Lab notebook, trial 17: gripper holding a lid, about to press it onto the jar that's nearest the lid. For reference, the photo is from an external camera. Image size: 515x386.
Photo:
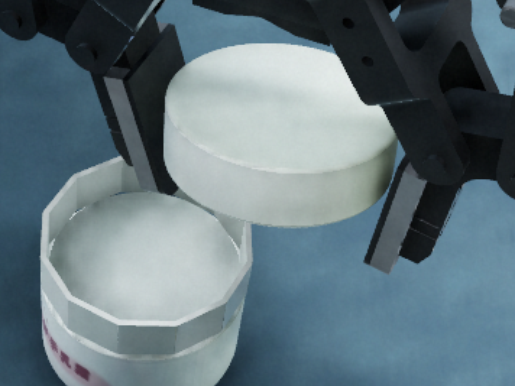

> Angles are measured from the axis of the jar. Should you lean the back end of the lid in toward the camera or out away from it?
toward

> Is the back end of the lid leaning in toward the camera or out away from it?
away

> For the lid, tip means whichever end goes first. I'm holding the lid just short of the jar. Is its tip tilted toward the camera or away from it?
Toward the camera.

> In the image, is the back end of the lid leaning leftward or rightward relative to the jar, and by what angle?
Leftward, 3°

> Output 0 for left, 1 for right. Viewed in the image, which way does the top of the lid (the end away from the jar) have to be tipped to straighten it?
1

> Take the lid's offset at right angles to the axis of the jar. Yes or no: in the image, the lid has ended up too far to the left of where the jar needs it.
No

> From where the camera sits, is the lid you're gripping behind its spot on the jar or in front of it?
Behind

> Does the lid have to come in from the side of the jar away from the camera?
Yes

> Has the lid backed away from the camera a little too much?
Yes
